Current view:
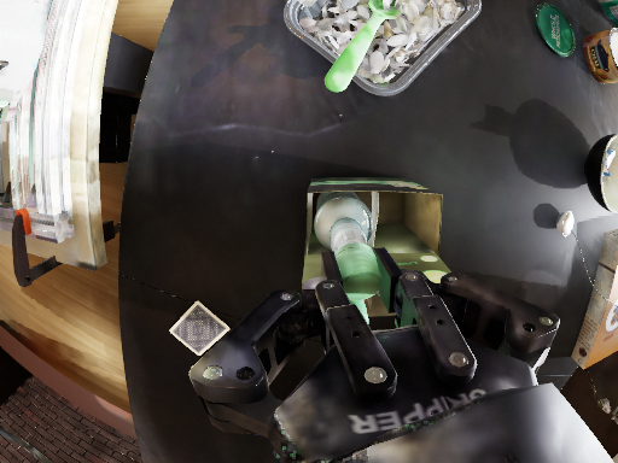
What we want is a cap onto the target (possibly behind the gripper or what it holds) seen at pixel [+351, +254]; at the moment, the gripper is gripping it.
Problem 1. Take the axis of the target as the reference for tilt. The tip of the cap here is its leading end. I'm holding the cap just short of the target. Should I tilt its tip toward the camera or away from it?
Away from the camera.

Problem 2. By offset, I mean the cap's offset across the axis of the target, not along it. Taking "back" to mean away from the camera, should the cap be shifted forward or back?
back

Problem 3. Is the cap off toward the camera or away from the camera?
toward the camera
